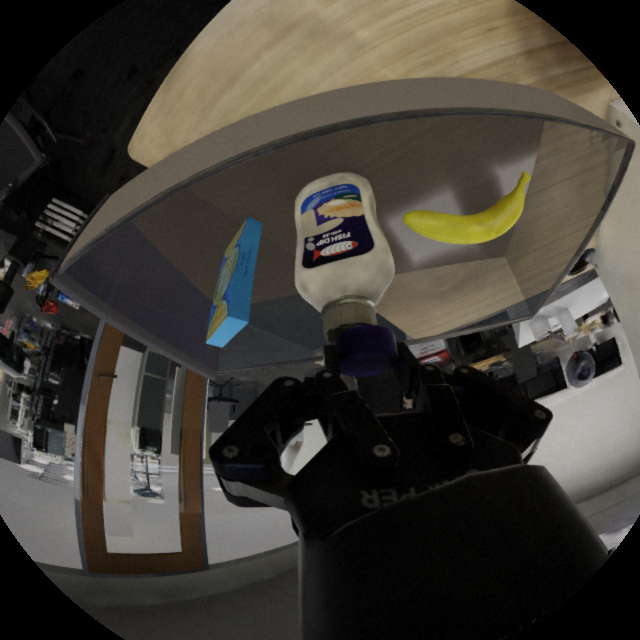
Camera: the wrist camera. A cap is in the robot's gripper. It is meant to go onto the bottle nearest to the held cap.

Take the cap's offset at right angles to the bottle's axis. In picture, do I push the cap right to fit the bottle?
No
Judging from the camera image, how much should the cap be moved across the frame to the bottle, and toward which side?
7.6 mm toward the left
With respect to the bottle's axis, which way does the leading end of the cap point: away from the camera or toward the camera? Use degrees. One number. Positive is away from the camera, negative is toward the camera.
4
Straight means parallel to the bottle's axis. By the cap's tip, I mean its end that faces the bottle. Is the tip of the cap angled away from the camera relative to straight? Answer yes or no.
yes
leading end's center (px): (364, 340)
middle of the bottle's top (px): (351, 335)
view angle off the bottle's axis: 66 deg
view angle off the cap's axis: 63 deg
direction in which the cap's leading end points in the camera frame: [-0.04, -0.85, 0.53]
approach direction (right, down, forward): [-0.05, -0.88, 0.48]
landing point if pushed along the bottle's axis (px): (363, 334)
